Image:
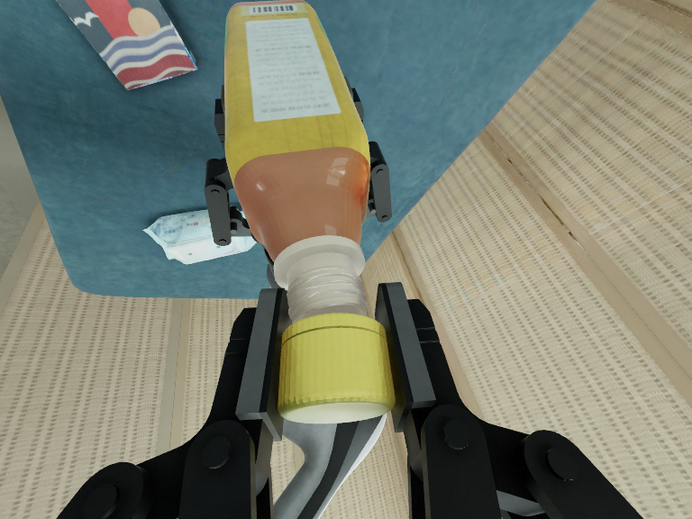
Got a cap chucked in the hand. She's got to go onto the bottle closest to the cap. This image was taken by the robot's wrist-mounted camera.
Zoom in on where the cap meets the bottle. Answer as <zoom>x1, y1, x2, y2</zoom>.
<zoom>220, 270, 410, 460</zoom>
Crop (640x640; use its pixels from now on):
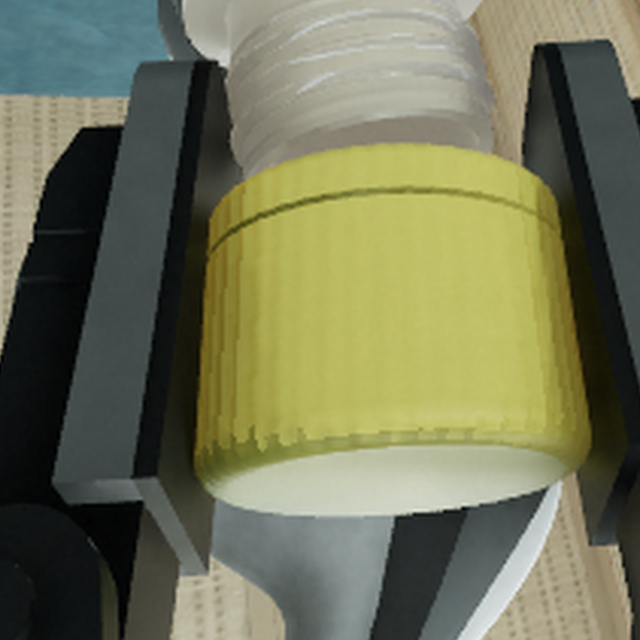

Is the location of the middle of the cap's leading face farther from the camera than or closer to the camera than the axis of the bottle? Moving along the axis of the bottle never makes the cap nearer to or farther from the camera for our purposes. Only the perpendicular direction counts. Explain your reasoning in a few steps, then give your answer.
Leading end at (384, 220), bottle at (372, 166)
Gap along the axis ≈ 7.5 mm
Pushed straight on, it lands at (369, 143)
Its miss has a component of 23.1 px closer to the camera
Scale that way ≈ 3.95 px/mm
Offset = 23.1 / 3.95 = 5.8 mm
Final answer: closer

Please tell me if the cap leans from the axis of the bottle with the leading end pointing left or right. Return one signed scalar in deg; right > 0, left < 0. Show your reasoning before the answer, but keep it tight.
Leading end at (384, 220)
20 mm back along its center line: (395, 464)
If it were straight, that would be at (433, 461)
The difference has a component of 37.6 px left
At about 12.85 px/mm, that's 37.6 / 12.85 = 2.9 mm
Its back end leans asin(2.9 / 20) = 8° that way, so its leading end points right
Final answer: 8

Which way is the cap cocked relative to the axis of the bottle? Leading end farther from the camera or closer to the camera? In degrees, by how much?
5° farther

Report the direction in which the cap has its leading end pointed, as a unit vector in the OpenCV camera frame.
[-0.07, -0.79, 0.61]

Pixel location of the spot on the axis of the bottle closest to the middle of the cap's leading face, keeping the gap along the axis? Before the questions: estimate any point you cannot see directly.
(387, 239)

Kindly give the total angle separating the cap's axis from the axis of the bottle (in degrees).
10
